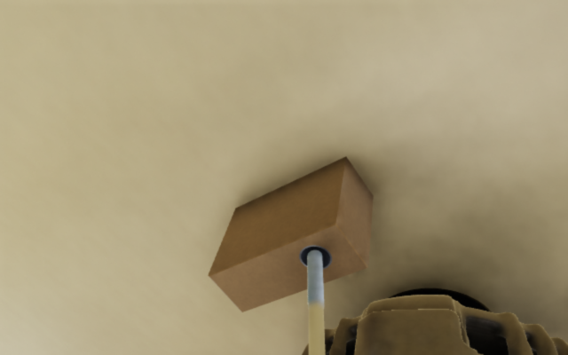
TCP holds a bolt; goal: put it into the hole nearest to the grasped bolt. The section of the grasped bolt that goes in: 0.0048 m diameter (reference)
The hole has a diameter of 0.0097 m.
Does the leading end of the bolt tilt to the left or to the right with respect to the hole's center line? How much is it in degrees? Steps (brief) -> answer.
Leading end at (314, 254)
30 mm back along its center line: (316, 321)
If it were straight, that would be at (301, 326)
The difference has a component of 13.9 px to the right
At about 3.61 px/mm, that's 13.9 / 3.61 = 3.9 mm
Its tail end leans asin(3.9 / 30) = 7° that way, so its leading end points to the left
Final answer: 7° left
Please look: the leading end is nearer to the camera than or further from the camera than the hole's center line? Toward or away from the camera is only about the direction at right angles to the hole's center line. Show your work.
Leading end at (314, 254), hole at (315, 257)
Gap along the axis ≈ 0.8 mm
Pushed straight in, it lands at (315, 252)
Its miss has a component of 4.7 px nearer to the camera
Scale that way ≈ 2.25 px/mm
Offset = 4.7 / 2.25 = 2.1 mm
Final answer: Nearer
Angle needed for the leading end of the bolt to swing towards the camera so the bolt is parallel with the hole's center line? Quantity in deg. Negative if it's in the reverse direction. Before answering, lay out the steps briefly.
If it were straight, the bolt would be seen about 43° from end-on
It's seen about 38° from end-on
Its tail end leans 43 - 38 = 5° nearer to the camera, so its leading end points further from the camera
Final answer: 5
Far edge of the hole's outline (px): (313, 268)
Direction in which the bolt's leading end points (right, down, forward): [0.04, -0.49, 0.87]
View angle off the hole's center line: 43°
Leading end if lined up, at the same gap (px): (315, 259)
